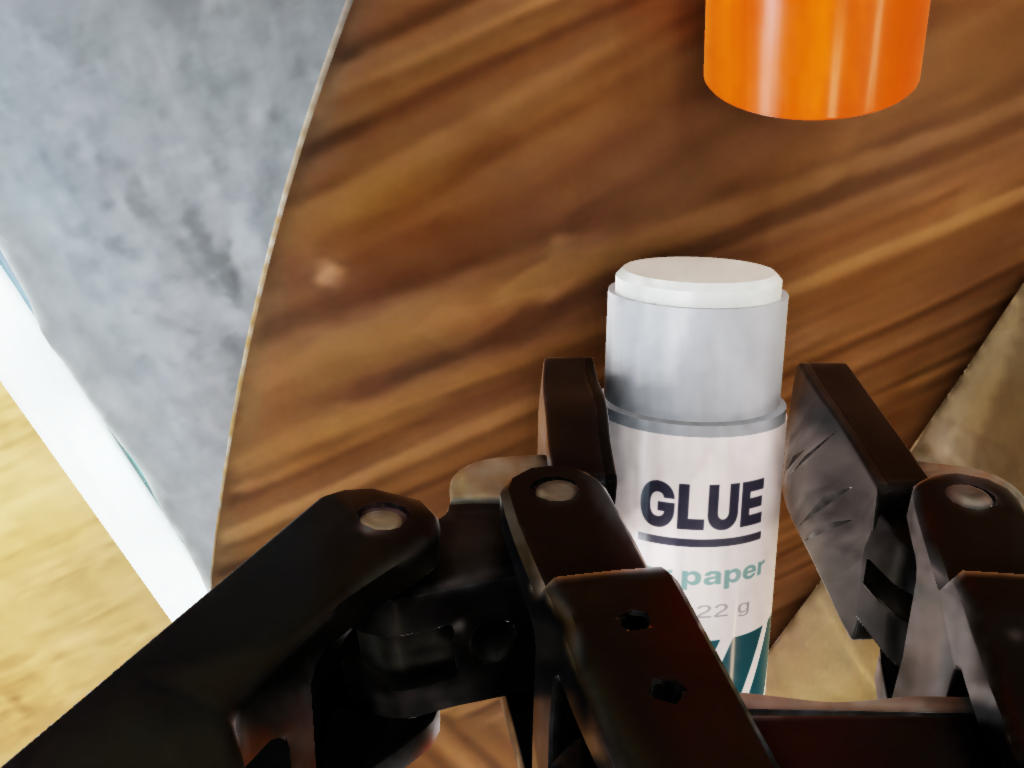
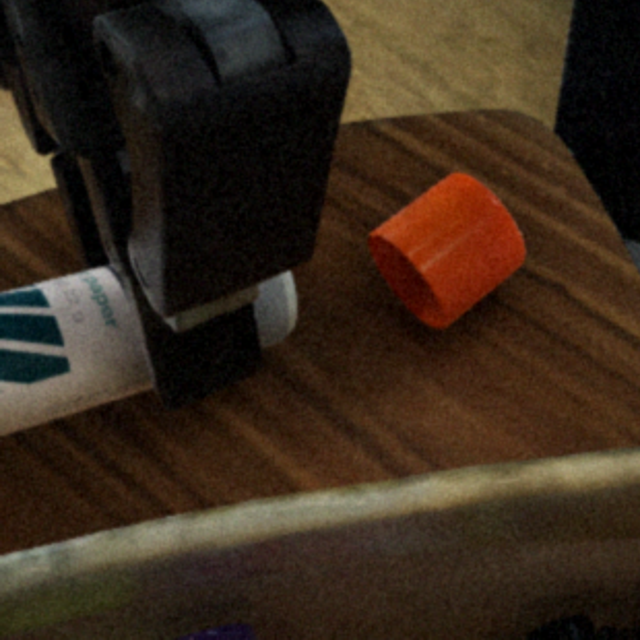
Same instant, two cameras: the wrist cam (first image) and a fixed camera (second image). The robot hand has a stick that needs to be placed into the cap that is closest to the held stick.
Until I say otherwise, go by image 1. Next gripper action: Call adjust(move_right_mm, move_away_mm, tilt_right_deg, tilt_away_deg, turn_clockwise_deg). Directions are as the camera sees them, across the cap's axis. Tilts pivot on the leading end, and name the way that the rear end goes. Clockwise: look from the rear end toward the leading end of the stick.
adjust(13.3, 11.5, 1, 23, 0)
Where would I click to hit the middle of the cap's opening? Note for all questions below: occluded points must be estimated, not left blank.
[810, 74]
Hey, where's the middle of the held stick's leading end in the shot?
[698, 267]
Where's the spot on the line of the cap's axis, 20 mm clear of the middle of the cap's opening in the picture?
[800, 209]
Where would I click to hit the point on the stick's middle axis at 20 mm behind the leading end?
[691, 408]
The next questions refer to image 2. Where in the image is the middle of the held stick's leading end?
[276, 285]
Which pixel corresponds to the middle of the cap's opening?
[406, 282]
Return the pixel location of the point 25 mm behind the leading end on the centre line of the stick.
[167, 316]
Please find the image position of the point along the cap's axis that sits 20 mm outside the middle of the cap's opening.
[337, 336]
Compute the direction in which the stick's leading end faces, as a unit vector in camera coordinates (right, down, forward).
[0.80, -0.24, 0.56]
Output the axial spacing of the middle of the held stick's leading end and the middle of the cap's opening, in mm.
22.7
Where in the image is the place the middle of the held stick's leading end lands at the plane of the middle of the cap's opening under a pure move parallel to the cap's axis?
[356, 225]
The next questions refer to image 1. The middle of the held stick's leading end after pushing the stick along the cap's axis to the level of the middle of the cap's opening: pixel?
[701, 112]
